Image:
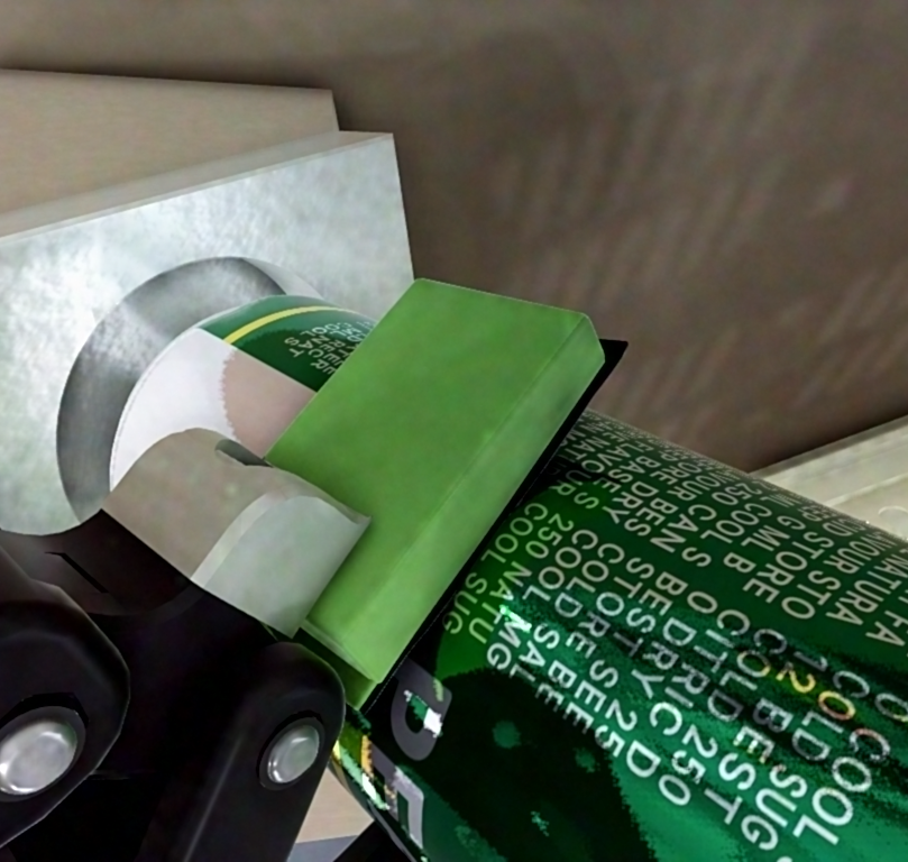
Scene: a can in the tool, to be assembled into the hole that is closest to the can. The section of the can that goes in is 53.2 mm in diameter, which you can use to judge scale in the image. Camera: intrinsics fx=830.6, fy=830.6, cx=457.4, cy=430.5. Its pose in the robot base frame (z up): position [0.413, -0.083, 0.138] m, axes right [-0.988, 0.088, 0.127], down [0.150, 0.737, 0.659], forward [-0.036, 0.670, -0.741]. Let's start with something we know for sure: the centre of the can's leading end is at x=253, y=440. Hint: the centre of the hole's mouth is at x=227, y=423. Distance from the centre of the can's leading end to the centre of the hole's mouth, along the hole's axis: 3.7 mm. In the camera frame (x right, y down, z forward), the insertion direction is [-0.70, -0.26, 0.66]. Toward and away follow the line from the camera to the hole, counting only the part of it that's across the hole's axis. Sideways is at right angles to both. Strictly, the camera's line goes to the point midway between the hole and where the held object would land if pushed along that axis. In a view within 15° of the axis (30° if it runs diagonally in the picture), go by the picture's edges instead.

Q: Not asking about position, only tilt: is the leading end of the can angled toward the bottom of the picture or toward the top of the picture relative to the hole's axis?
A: Up
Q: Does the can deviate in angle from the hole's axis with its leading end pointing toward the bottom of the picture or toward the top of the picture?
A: Up
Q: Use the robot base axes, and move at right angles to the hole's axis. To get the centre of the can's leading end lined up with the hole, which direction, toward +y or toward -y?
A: -y
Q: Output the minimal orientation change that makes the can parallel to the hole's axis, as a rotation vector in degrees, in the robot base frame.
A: [2, -4, 1]
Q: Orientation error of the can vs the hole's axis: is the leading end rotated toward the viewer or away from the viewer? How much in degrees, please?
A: 0°
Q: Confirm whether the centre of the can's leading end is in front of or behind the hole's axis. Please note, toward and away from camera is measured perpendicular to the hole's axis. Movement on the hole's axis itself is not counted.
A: Behind
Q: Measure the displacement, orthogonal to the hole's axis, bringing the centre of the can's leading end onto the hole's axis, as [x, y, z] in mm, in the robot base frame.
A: [1.6, -3.4, 0.5]
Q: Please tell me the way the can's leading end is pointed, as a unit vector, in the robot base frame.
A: [0.58, 0.14, -0.80]
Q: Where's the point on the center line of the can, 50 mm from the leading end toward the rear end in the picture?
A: x=446, y=571
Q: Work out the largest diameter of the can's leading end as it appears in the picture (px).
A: 289 px
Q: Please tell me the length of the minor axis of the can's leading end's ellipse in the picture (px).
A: 234 px
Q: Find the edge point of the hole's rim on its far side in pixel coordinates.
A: x=336, y=477
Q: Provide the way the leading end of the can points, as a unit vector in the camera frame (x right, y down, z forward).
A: [-0.66, -0.33, 0.67]
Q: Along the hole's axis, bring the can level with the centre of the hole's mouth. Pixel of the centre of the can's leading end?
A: x=242, y=434
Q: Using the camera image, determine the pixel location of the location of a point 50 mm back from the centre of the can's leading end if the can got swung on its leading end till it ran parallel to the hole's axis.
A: x=462, y=544
